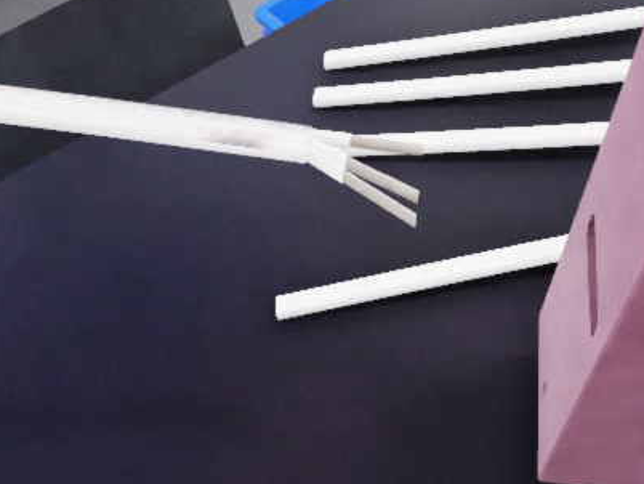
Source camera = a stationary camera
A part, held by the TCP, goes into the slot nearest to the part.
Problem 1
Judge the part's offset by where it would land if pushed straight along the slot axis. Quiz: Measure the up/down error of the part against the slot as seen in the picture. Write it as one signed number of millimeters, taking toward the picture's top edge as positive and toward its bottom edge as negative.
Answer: +11.0 mm
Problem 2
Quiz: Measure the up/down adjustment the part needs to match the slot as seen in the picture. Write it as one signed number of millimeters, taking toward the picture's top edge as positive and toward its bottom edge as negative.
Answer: -11.0 mm
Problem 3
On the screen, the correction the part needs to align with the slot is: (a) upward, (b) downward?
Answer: (b) downward
